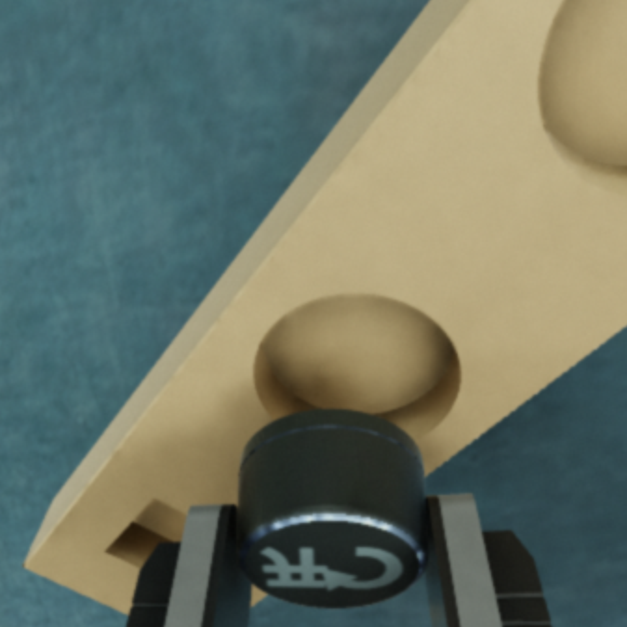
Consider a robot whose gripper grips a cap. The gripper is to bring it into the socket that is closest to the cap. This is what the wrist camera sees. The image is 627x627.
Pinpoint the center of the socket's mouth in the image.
[355, 381]
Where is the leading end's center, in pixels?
[330, 467]
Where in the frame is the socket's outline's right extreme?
[459, 387]
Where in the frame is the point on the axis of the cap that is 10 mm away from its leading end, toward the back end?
[331, 517]
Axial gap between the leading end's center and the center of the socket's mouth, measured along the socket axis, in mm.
14 mm
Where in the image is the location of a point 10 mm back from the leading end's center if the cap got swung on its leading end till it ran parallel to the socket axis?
[326, 513]
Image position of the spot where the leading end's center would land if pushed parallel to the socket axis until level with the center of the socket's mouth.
[335, 411]
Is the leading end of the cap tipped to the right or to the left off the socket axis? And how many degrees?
4° left
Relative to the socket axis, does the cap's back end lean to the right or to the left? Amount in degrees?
4° right
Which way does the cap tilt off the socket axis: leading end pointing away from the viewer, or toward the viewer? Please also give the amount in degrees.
6° toward
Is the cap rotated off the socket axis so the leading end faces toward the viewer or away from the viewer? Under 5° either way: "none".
Toward
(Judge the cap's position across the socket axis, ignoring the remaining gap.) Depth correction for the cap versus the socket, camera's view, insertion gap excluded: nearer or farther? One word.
nearer
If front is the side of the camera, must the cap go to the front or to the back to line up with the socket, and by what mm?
To the front, 8 mm.
